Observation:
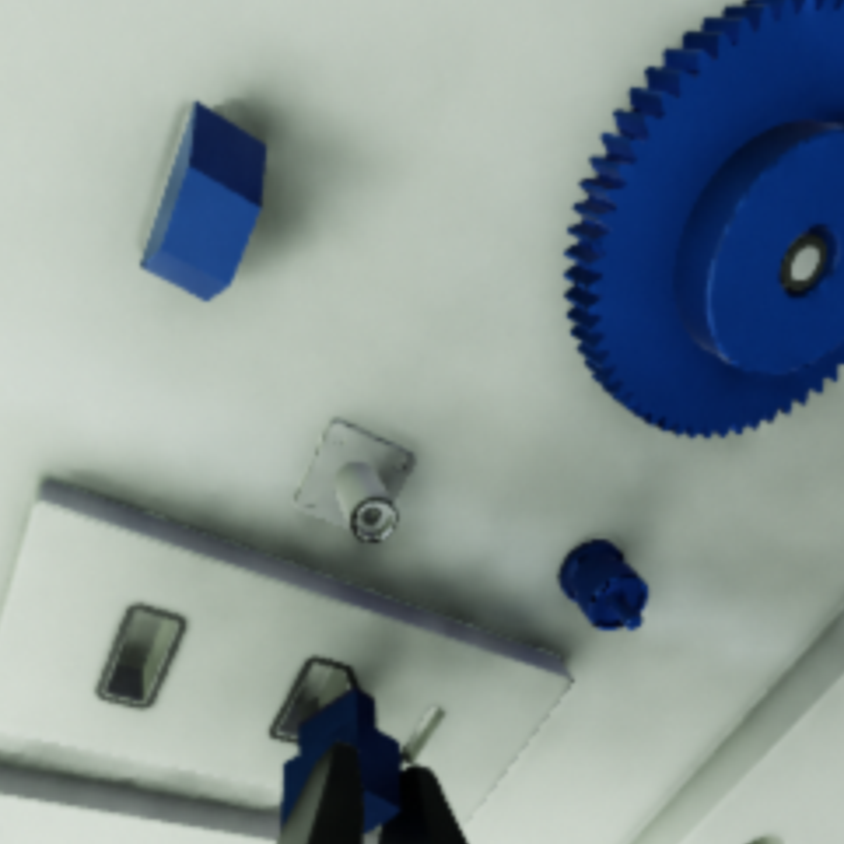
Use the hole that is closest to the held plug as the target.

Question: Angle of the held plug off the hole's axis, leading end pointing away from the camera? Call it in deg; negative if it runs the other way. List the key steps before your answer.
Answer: Leading end at [340, 713]
10 mm back along its center line: [340, 752]
If it were straight, that would be at [350, 745]
The difference has a component of 5.4 px away from the camera
At about 3.66 px/mm, that's 5.4 / 3.66 = 1.5 mm
Its rear end leans asin(1.5 / 10) = 9° that way, so its leading end points towards the camera
=> -9

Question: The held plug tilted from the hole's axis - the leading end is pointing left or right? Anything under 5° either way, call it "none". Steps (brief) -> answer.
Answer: Leading end at [340, 713]
10 mm back along its center line: [340, 752]
If it were straight, that would be at [350, 745]
The difference has a component of 10.8 px left
At about 5.06 px/mm, that's 10.8 / 5.06 = 2.1 mm
Its rear end leans asin(2.1 / 10) = 12° that way, so its leading end points right
=> Right

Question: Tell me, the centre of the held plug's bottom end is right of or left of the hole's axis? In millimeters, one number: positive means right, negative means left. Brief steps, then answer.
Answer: Leading end at [340, 713], hole at [316, 703]
Gap along the axis ≈ 4.5 mm
Pushed straight in, it lands at [335, 700]
Its miss has a component of 19.4 px right
Scale that way ≈ 4.77 px/mm
Offset = 19.4 / 4.77 = 4.1 mm
=> +4.1
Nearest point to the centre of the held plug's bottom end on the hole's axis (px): [320, 717]
